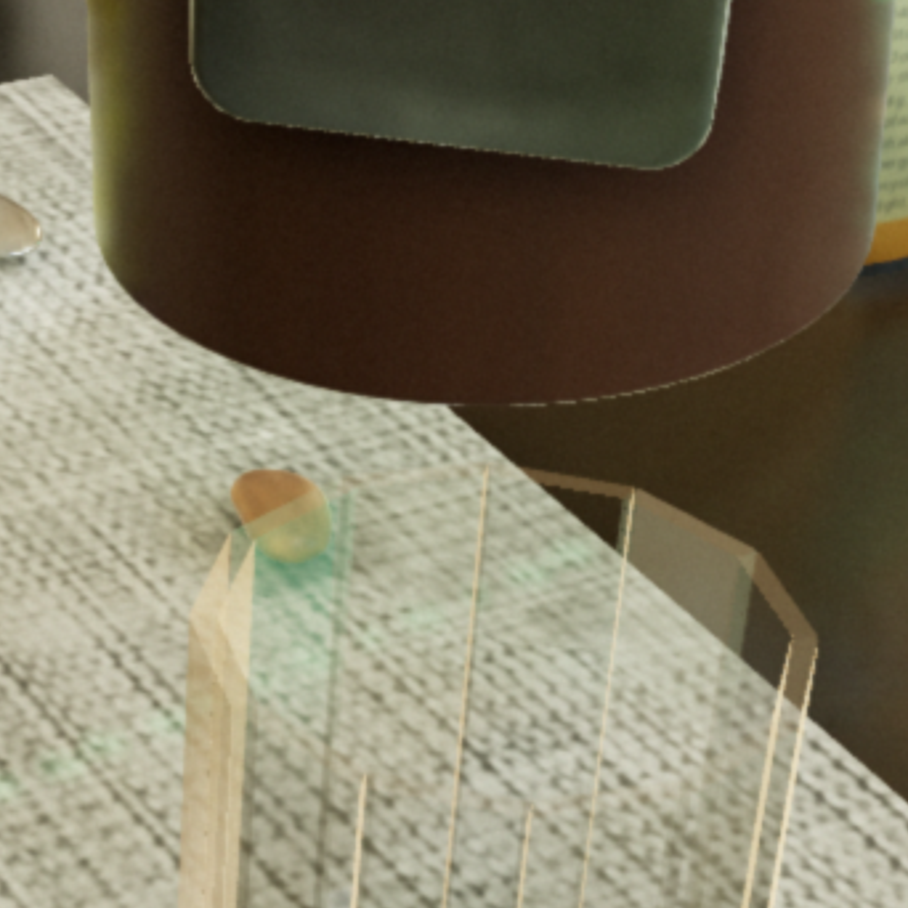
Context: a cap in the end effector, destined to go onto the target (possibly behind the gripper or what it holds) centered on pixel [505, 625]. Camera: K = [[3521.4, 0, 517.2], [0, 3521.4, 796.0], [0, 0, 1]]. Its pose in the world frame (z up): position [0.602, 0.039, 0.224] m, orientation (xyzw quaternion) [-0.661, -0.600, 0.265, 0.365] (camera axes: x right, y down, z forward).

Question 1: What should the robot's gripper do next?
Swing the cap's top 4 degrees right, pivoting on its leading end. Move the cap 3.1 mm right and 4.3 mm toward the camera. Then guide it straight on.
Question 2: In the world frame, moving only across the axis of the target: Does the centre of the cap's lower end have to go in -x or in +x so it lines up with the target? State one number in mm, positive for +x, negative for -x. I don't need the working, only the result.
4.8
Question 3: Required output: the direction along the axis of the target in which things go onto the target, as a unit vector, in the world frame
[0.00, 0.00, -1.00]
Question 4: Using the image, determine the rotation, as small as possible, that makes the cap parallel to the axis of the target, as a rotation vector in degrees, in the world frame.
[-5, 0, 0]
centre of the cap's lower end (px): [484, 212]
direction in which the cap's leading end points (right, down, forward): [-0.01, 0.80, 0.60]
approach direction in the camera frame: [-0.09, 0.80, 0.59]
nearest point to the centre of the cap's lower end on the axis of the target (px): [543, 259]
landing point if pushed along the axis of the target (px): [451, 575]
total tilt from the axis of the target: 5 degrees
